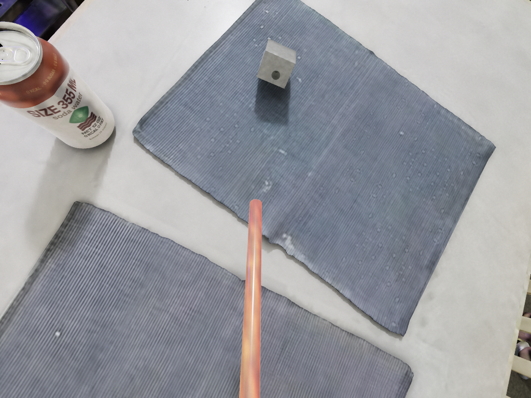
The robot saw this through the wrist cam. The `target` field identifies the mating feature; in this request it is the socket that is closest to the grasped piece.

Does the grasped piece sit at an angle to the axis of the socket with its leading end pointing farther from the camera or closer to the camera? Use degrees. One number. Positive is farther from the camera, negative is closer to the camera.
2.4
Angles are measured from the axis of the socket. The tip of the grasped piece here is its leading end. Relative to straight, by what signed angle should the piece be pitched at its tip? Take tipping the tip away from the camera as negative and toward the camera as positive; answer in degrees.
+2.4°
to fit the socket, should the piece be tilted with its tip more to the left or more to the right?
right
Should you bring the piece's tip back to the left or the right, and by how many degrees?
The right, 5.2°
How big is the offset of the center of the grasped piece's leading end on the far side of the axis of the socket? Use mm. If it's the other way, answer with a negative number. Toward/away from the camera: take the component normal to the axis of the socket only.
-2.8
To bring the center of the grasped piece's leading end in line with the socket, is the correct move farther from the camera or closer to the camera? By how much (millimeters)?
2.8 mm farther
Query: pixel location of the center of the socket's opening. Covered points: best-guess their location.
[275, 75]
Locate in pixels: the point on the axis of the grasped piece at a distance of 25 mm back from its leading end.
[254, 232]
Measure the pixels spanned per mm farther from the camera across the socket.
0.8
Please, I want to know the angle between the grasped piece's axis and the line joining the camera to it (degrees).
49.1
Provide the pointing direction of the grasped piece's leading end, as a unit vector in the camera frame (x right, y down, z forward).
[0.00, -0.75, 0.67]
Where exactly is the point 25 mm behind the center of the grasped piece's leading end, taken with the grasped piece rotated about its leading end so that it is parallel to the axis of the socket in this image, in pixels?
[251, 233]
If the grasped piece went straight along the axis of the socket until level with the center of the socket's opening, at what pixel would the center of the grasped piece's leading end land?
[275, 72]
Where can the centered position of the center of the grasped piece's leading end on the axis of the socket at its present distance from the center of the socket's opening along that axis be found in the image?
[256, 205]
